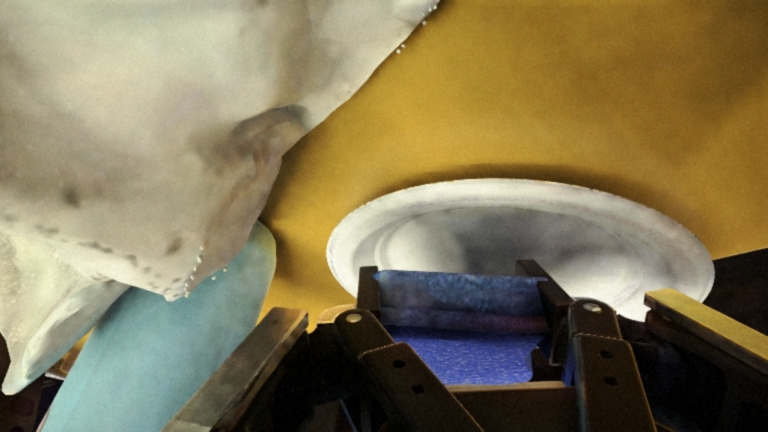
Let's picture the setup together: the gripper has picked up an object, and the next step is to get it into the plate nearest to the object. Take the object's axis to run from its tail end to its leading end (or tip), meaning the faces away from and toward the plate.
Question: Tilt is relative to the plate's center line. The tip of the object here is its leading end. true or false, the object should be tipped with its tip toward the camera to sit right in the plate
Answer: false
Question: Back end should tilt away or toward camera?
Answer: toward
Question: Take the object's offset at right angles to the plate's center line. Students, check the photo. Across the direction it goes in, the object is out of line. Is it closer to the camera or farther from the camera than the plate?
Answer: Closer
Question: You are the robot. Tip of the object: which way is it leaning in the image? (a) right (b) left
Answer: b
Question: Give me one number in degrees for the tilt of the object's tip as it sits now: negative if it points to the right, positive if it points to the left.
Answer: +5.6°
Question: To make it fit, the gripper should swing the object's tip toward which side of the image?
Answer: Right
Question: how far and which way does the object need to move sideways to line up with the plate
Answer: 18.8 mm right
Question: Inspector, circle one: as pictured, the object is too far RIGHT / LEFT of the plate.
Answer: Left
